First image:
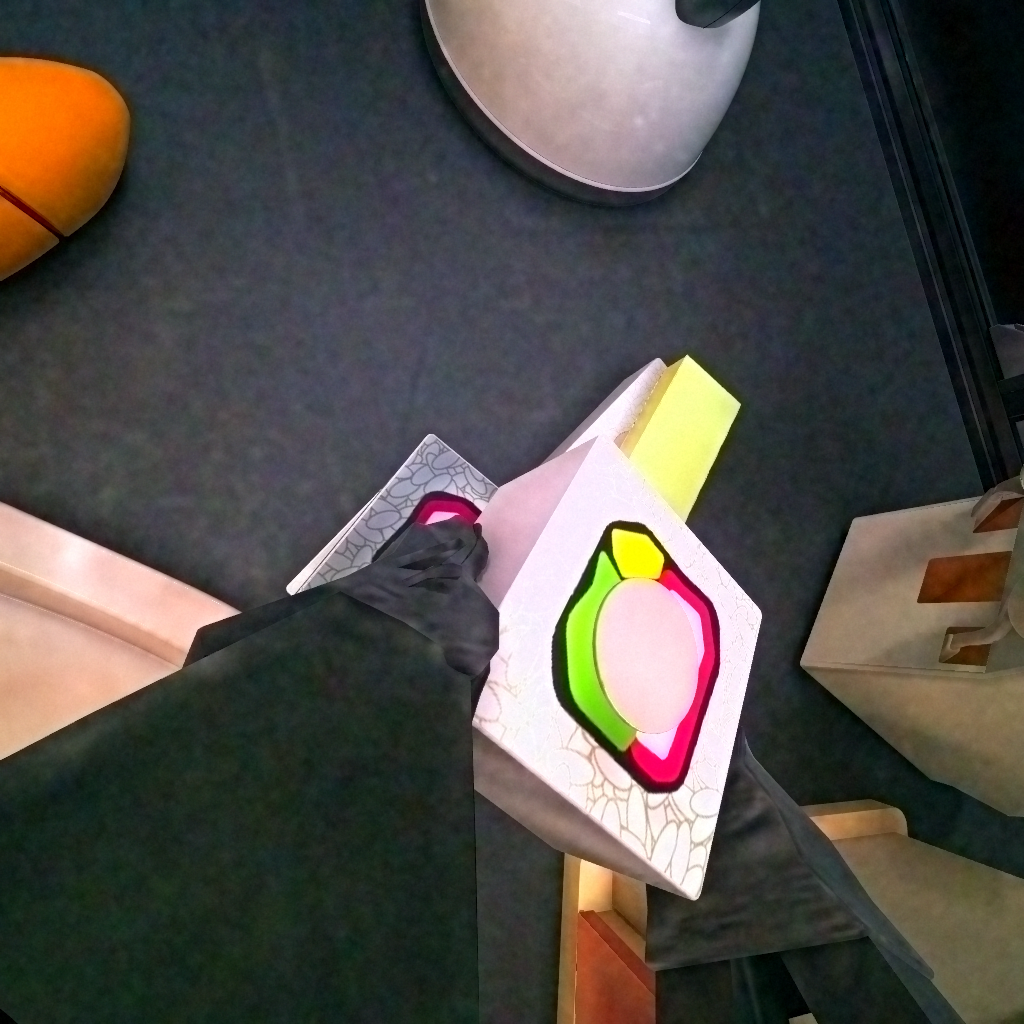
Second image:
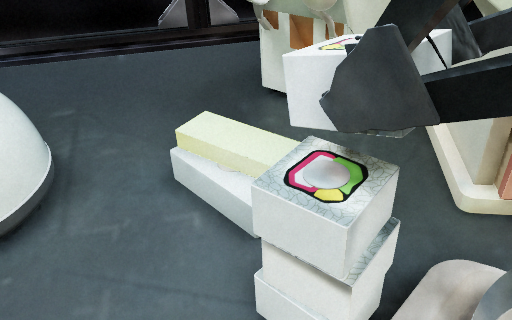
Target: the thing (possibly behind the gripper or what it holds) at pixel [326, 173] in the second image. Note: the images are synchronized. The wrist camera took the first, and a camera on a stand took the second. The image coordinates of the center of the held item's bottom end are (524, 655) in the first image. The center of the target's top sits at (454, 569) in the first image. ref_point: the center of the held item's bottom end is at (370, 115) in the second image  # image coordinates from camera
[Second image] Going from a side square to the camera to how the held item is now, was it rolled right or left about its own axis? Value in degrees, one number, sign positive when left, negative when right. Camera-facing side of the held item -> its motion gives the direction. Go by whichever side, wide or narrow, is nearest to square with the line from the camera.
+29

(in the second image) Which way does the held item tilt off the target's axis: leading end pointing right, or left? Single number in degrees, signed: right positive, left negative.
+9

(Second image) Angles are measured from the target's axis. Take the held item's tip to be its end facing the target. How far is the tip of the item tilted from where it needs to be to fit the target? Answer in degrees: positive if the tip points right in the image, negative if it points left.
+9°

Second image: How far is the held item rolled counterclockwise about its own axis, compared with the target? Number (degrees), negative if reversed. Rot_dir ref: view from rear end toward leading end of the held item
-2

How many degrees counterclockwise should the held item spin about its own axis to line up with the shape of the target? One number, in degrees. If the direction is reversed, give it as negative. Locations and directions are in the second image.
+2

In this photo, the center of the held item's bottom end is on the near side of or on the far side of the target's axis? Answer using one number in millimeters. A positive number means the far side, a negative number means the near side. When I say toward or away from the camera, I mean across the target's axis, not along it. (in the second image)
+8

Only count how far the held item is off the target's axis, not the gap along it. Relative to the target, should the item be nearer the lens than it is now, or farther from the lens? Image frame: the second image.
Nearer

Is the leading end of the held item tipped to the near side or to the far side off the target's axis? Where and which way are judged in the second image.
near side

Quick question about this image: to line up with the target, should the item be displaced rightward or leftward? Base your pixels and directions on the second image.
It should be displaced leftward.

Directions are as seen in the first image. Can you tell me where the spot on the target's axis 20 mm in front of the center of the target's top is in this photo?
(492, 561)

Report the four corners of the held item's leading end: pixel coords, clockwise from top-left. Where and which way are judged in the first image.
(498, 485), (639, 626), (554, 850), (349, 697)

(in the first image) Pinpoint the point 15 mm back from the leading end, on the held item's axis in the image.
(595, 649)

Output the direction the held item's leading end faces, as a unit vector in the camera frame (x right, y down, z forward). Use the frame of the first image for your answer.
[-0.58, 0.26, 0.77]

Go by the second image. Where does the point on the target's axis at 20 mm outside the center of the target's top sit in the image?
(329, 122)

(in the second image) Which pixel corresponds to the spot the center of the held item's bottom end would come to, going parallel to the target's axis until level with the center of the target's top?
(364, 163)

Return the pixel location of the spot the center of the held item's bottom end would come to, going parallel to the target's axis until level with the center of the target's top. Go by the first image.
(482, 645)
